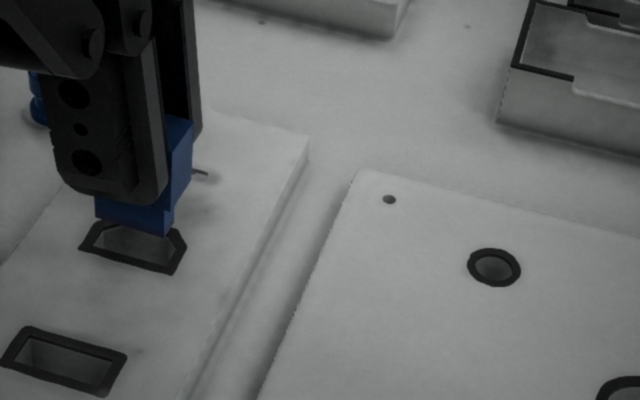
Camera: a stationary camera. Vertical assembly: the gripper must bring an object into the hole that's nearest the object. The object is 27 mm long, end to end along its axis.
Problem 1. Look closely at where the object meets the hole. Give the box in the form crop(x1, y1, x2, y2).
crop(50, 130, 220, 300)
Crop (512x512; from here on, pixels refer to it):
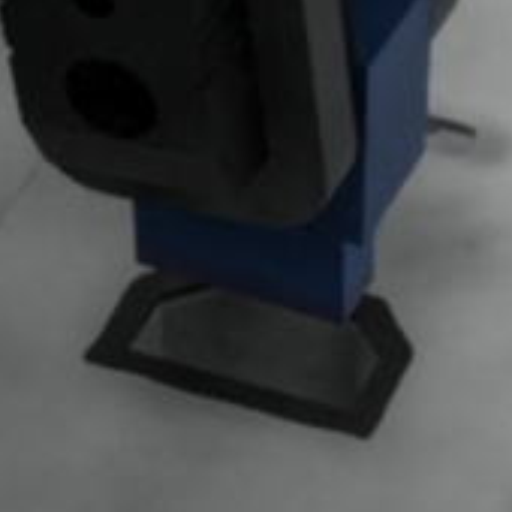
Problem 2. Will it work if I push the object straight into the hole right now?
Yes. It's lined up and straight, so slide it straight in.
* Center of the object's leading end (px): [260, 262]
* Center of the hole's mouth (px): [265, 337]
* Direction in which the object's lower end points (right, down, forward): [-0.11, 0.75, 0.66]
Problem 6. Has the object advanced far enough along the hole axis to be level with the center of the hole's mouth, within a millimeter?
No
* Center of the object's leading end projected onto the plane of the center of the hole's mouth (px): [263, 339]
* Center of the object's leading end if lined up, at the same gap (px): [262, 260]
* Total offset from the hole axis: 0.3 mm
